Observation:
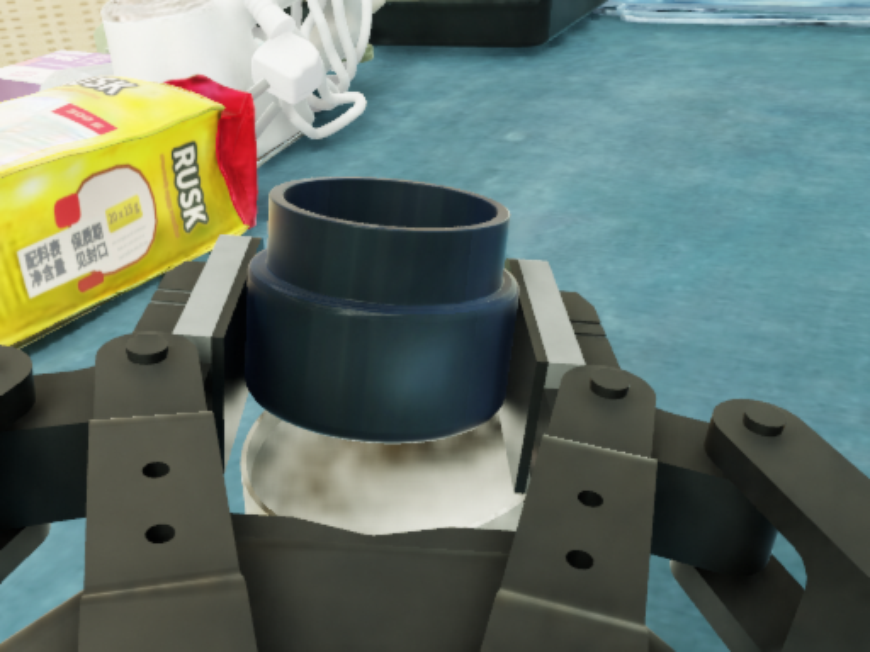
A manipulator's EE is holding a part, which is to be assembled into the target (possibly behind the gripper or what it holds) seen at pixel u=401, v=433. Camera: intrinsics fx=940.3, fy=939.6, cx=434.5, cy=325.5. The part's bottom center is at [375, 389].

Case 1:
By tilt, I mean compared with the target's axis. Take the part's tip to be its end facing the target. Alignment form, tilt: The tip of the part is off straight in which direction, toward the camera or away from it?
The tip is off straight by 9° toward the camera.
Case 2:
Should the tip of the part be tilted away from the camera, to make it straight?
Yes
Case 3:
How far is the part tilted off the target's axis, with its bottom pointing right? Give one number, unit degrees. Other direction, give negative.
-12
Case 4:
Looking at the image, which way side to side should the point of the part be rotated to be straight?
Right
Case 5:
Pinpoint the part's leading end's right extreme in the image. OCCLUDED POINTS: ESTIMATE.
[501, 395]
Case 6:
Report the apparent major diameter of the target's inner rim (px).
312
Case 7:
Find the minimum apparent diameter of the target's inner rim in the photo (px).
184
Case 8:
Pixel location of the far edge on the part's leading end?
[366, 343]
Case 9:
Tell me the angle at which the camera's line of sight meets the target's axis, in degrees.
54
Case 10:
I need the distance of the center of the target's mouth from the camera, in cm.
15.7 cm
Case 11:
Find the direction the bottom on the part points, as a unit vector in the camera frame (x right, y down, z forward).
[-0.10, 0.94, 0.33]
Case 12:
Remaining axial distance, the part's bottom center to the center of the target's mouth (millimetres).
9.1 mm
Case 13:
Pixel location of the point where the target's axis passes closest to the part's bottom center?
[395, 387]
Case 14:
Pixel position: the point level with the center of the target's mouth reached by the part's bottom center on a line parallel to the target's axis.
[382, 435]
